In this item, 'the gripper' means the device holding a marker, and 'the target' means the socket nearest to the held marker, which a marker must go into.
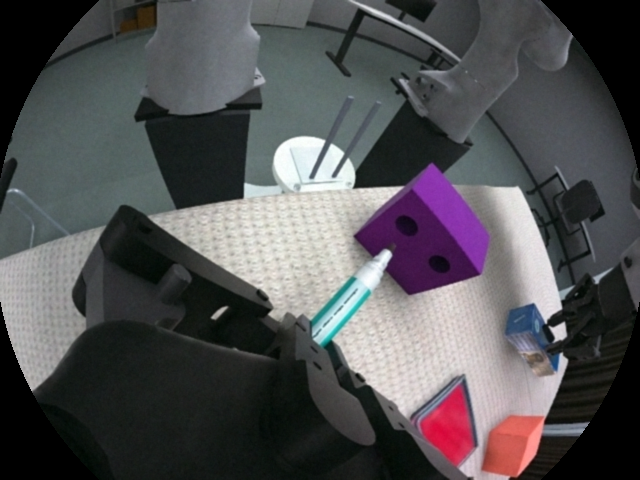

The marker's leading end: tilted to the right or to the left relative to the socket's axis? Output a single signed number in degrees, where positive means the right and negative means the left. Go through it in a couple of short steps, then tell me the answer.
Leading end at (394, 244)
50 mm back along its center line: (345, 302)
If it were straight, that would be at (351, 301)
The difference has a component of 4.1 px to the left
At about 1.76 px/mm, that's 4.1 / 1.76 = 2.3 mm
Its tail end leans asin(2.3 / 50) = 3° that way, so its leading end points to the right
So: 3

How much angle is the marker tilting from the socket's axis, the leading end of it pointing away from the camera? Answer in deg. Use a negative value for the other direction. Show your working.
If it were straight, the marker would be seen about 49° from end-on
It's seen about 61° from end-on
Its tail end leans 61 - 49 = 12° further from the camera, so its leading end points nearer to the camera
So: -12

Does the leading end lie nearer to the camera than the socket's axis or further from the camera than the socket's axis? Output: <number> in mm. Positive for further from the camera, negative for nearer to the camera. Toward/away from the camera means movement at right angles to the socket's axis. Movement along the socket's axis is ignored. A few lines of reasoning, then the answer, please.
Leading end at (394, 244), socket at (406, 226)
Gap along the axis ≈ 26.2 mm
Pushed straight in, it lands at (409, 222)
Its miss has a component of 4.9 px nearer to the camera
Scale that way ≈ 0.98 px/mm
Offset = 4.9 / 0.98 = 5.0 mm
So: -5.0
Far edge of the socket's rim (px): (401, 233)
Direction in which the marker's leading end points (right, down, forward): [0.68, -0.67, 0.30]
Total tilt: 12 deg
